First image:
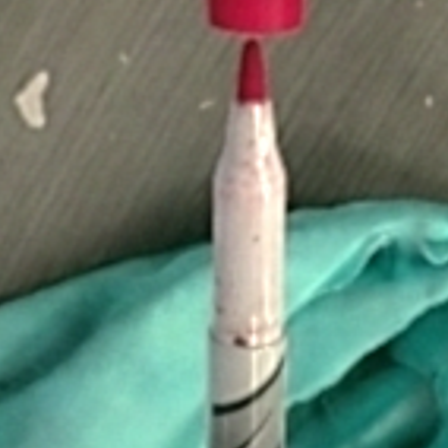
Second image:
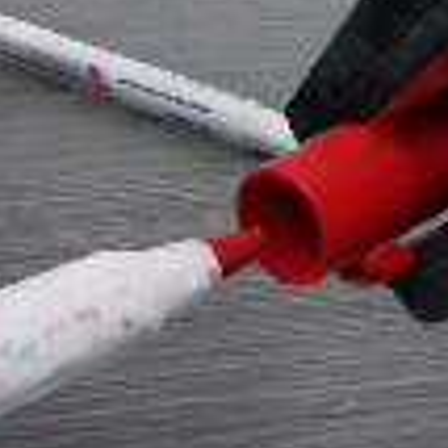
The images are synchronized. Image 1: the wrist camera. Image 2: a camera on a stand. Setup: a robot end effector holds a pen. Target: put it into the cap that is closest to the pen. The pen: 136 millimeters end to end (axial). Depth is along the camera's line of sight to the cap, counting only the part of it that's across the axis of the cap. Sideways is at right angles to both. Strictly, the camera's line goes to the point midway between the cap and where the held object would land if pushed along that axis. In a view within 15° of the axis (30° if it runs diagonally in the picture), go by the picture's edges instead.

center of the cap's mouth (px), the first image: [254, 23]
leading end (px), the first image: [252, 38]
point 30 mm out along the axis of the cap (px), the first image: [251, 266]
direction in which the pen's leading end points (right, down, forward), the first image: [0.00, -0.91, -0.42]
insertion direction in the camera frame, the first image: [-0.01, -0.88, -0.48]
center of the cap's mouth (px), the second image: [279, 228]
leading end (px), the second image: [264, 238]
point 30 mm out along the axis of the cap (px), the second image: [0, 377]
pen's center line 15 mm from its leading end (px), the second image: [127, 297]
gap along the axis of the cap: 1.7 mm
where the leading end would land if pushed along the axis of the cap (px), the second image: [278, 231]
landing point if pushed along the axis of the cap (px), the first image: [252, 23]
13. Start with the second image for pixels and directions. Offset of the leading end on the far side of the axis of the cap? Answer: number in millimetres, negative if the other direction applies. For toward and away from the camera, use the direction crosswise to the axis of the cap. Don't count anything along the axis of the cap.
0.3
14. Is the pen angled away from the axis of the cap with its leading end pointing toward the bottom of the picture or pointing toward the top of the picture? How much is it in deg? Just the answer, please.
4° down
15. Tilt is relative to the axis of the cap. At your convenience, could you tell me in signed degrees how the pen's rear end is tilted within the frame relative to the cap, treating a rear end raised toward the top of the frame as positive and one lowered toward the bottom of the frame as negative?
+4°
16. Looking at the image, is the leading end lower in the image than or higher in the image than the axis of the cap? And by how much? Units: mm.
0.1 mm lower
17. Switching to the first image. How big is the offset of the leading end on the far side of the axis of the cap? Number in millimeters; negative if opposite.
0.2
